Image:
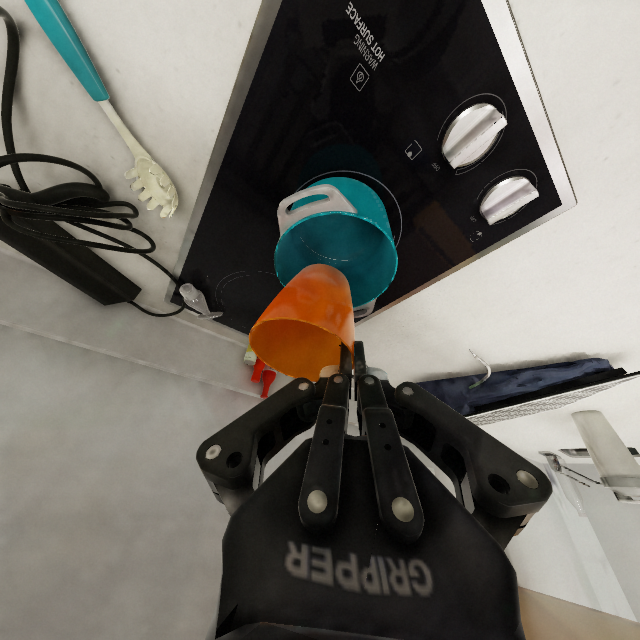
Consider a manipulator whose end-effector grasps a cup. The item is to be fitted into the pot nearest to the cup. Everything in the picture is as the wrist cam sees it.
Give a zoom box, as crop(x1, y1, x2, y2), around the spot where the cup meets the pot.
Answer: crop(180, 110, 440, 370)
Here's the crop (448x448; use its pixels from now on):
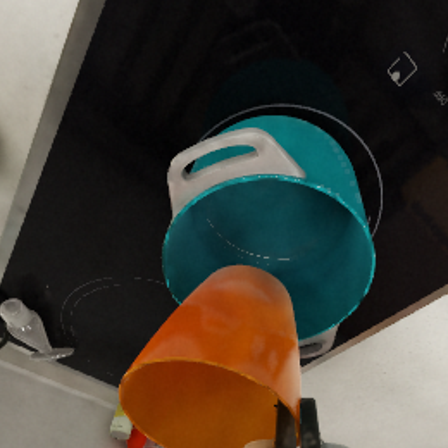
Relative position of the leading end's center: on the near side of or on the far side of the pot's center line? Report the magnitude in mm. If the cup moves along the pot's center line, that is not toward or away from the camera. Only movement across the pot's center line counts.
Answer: 10.3 mm to the far side
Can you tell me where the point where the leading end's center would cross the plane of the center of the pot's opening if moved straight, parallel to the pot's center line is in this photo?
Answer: (247, 290)
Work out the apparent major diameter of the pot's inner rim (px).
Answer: 207
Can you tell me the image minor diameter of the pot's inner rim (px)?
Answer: 162
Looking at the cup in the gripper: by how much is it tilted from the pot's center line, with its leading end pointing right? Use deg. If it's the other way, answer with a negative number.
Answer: +8
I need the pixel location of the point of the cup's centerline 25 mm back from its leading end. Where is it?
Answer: (236, 334)
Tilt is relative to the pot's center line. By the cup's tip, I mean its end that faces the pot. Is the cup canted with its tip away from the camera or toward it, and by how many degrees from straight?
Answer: Tip away from the camera, 5°
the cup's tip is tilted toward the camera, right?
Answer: no
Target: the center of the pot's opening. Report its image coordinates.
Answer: (265, 278)
